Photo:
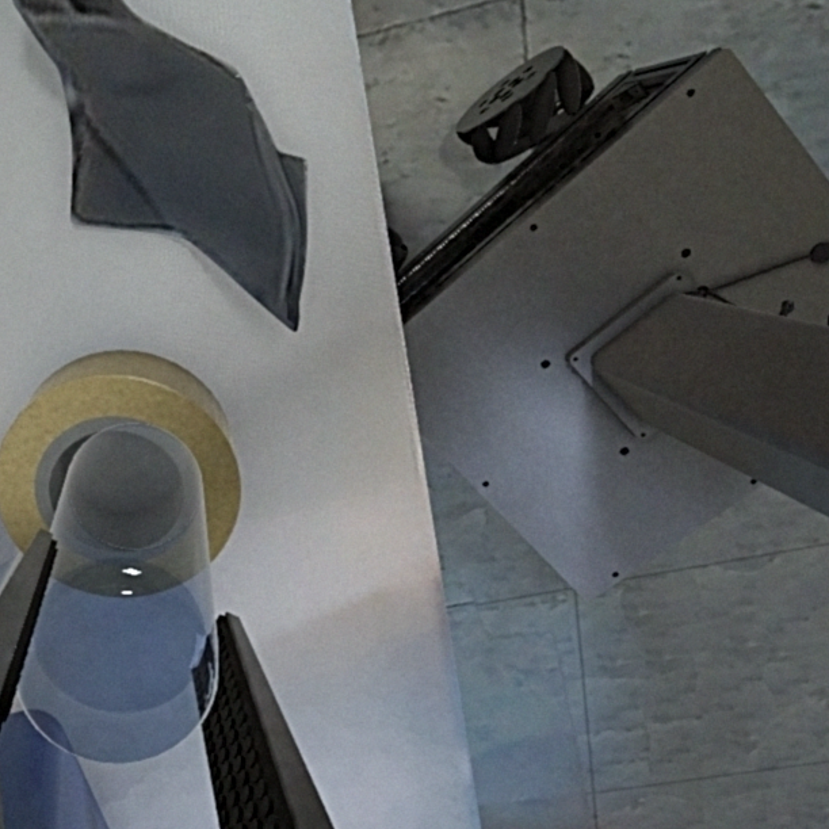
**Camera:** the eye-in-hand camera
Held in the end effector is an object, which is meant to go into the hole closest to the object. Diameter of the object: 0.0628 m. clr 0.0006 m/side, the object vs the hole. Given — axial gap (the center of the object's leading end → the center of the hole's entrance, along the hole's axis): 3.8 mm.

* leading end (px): [134, 487]
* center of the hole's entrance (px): [116, 493]
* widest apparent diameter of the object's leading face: 135 px
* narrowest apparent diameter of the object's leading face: 127 px
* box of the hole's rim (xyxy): [49, 430, 183, 551]
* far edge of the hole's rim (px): [105, 550]
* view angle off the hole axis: 30.9°
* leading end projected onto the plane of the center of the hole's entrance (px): [135, 483]
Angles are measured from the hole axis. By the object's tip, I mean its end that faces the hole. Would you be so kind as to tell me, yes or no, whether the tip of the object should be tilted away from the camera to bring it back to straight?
No
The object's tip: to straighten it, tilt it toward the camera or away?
Toward, by 7.0°.
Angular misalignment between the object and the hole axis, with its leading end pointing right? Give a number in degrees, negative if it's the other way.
-1.1
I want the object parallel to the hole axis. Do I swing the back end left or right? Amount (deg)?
left, 1.1°
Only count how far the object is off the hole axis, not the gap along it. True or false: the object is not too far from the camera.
True
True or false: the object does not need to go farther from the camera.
False
